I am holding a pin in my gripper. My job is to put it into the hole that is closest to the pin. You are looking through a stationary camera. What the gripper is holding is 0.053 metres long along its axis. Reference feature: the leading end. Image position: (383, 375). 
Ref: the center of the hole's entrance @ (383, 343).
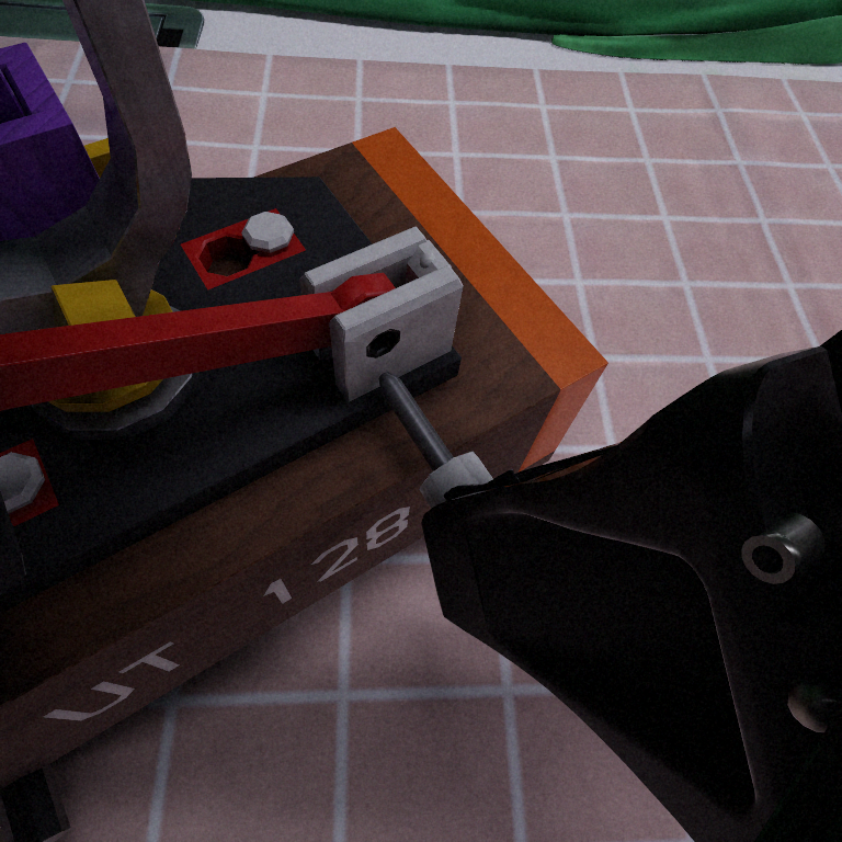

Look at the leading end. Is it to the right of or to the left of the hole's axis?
Left
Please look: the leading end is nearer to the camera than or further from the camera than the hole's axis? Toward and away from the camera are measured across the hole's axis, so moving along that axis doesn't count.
Further
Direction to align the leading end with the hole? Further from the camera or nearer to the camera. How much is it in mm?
Nearer, 9.2 mm
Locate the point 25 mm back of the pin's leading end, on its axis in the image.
(445, 467)
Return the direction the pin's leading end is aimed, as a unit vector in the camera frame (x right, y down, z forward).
[-0.52, -0.77, 0.37]
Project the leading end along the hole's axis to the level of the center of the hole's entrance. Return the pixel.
(380, 371)
